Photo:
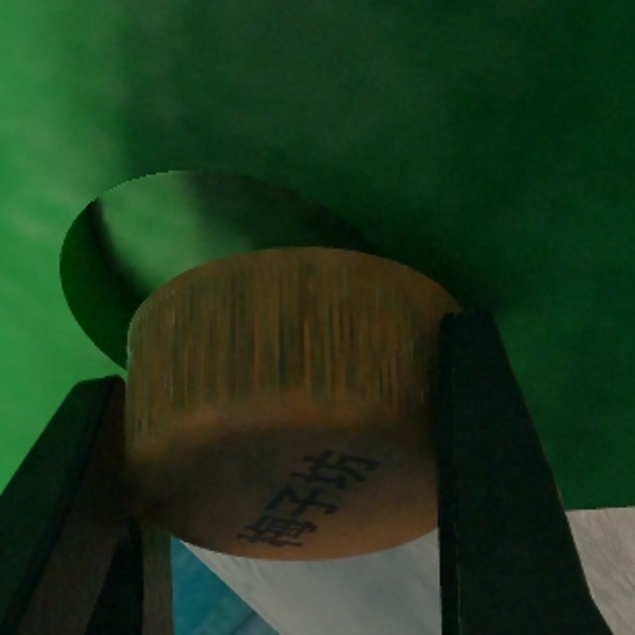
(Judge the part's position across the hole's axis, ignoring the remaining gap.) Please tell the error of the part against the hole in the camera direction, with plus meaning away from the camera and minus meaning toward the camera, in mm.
-2.8 mm
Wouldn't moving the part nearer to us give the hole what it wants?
No
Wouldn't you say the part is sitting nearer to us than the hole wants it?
Yes
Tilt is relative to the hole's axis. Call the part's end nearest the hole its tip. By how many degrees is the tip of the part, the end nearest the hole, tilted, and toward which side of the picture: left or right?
12° to the left
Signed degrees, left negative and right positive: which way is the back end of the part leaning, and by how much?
+12°
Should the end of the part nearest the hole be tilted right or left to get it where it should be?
right
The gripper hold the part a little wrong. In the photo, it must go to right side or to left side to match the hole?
Left side
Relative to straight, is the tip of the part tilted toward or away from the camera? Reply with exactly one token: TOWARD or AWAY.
TOWARD
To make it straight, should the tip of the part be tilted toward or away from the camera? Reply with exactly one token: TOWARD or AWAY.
AWAY
